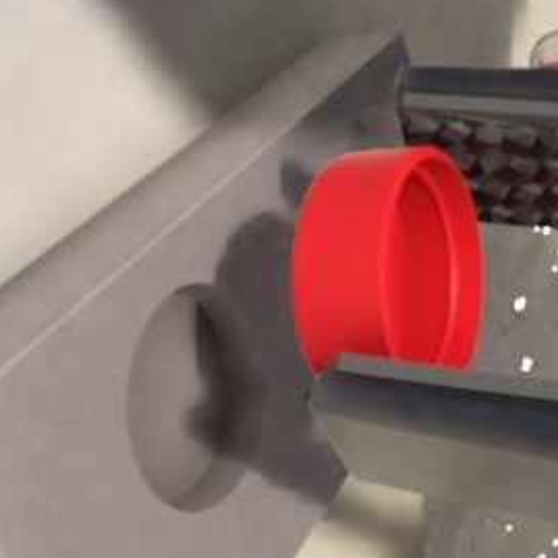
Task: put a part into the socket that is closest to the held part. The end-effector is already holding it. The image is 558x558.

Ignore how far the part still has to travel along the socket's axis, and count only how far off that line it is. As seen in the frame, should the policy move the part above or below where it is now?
Below
